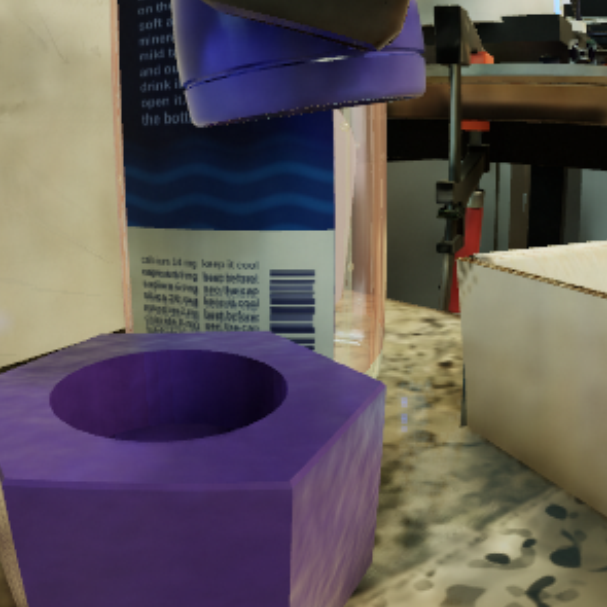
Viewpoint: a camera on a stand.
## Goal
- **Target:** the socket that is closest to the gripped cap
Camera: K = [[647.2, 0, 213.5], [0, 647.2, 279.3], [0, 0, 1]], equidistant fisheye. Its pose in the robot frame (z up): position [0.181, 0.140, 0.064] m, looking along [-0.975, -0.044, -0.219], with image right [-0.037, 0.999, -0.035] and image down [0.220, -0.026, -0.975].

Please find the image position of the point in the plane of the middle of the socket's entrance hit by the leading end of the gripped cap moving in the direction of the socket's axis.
(311, 384)
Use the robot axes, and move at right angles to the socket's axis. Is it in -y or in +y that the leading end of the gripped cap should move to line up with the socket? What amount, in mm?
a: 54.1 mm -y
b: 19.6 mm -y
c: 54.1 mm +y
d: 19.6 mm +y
b
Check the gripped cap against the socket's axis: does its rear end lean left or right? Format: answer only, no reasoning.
left
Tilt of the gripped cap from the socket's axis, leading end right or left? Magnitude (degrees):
right, 7°
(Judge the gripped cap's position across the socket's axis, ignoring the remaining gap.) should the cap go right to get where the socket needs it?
no
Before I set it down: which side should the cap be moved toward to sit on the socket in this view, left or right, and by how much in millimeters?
Left, 19.6 millimeters
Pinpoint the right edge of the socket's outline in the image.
(287, 385)
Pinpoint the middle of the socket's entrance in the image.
(168, 388)
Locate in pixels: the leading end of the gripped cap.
(309, 110)
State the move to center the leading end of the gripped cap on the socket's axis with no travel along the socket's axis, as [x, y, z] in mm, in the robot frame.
[0.3, -19.6, 0.0]
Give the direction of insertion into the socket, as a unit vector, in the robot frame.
[0.00, 0.00, -1.00]
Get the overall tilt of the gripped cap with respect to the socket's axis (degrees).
7°
